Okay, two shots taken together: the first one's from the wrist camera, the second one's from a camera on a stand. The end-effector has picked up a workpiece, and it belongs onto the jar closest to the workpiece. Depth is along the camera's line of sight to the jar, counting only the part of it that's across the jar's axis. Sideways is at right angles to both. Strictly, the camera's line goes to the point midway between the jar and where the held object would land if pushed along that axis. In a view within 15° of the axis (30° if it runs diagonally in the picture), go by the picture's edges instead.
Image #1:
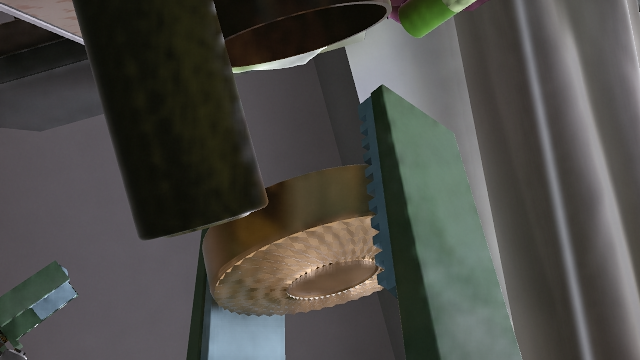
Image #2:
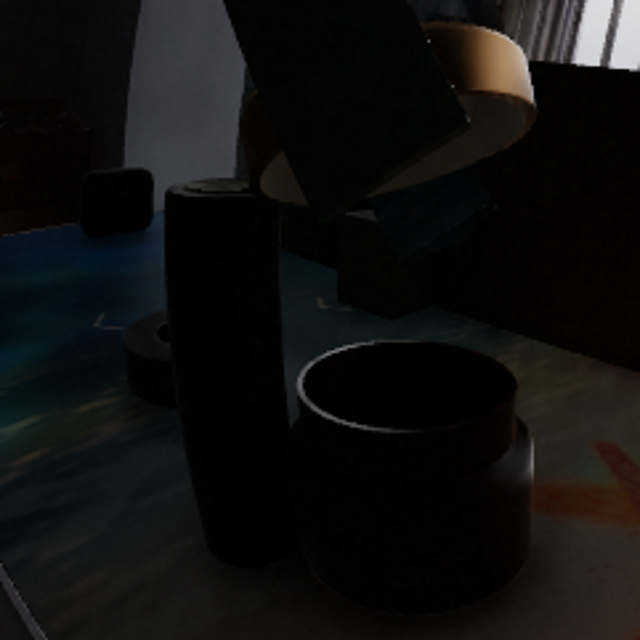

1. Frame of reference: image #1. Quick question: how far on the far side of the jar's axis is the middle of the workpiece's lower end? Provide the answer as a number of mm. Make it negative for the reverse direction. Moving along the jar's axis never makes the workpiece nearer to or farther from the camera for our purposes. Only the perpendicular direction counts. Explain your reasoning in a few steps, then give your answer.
Image #1: leading end at [318, 225], jar at [295, 37]
Image #2: leading end at [393, 155], jar at [406, 379]
Let g be the gap along the axis, d the offset away from image #1's camera, and s the offset to the right in image #1
s ≈ -6.5 mm
In image #1 it looks 43.0 mm out along the axis: 0.98 g + 0.2 d = 43.0
In image #2 it looks -4.5 mm across the axis (right is positive): 0.68 d + 0.73 s = -4.5
Solving: g = 43.8 mm, d = 0.4 mm
So: +0.4

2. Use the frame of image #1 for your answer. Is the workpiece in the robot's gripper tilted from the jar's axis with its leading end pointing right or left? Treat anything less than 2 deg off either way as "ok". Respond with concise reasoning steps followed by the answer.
Leading end at [318, 225]
10 mm back along its center line: [329, 264]
If it were straight, that would be at [329, 266]
The difference has a component of 0.7 px right
At about 4.3 px/mm, that's 0.7 / 4.3 = 0.2 mm
Its back end leans asin(0.2 / 10) = 1° that way, so its leading end points left
So: ok

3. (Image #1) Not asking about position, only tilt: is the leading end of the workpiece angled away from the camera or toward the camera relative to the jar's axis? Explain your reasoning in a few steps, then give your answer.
If it were straight, the workpiece would be seen about 95° from end-on
It's seen about 67° from end-on
Its back end leans 95 - 67 = 28° toward the camera, so its leading end points away from the camera
So: away
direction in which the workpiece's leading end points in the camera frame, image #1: [-0.25, -0.86, 0.45]
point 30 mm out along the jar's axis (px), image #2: [411, 229]
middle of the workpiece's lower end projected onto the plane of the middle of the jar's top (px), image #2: [384, 388]
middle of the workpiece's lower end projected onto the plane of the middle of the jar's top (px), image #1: [269, 45]

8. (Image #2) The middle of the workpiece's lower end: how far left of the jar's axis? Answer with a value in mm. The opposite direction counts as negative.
+4.6

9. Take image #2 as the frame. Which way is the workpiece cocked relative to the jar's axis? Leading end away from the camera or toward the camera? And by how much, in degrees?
toward, 22 deg
